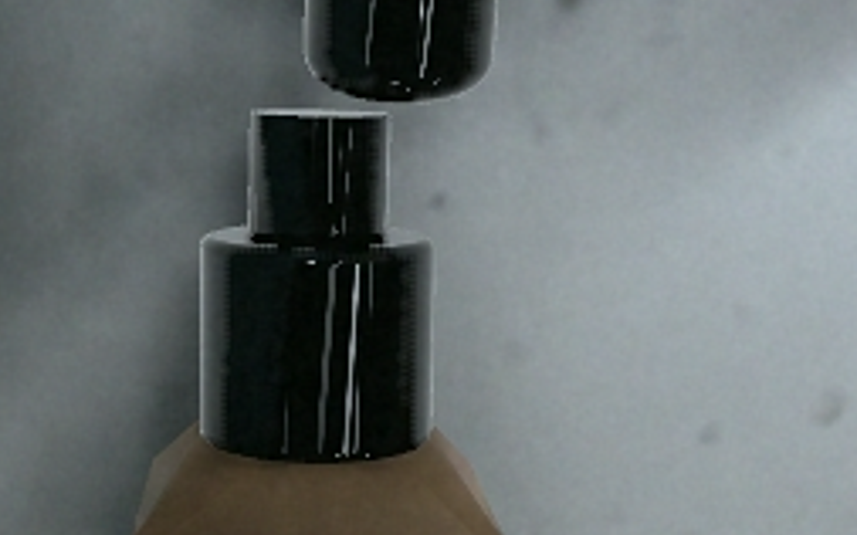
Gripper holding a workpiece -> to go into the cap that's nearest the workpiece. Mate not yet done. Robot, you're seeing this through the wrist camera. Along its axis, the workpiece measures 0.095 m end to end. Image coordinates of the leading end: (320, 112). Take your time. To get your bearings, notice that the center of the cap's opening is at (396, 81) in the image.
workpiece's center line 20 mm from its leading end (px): (317, 355)
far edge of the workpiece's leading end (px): (322, 109)
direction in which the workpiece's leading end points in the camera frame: [0.01, -1.00, -0.10]
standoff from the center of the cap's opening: 3.2 mm
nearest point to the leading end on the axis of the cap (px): (394, 120)
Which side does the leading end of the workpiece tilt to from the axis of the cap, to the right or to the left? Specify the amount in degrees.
1° left
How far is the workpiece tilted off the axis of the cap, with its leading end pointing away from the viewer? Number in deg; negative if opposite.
15
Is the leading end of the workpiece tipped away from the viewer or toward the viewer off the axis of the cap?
away
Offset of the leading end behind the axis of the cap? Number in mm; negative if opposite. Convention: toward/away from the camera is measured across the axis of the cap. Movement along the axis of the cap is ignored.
1.4
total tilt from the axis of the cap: 15°
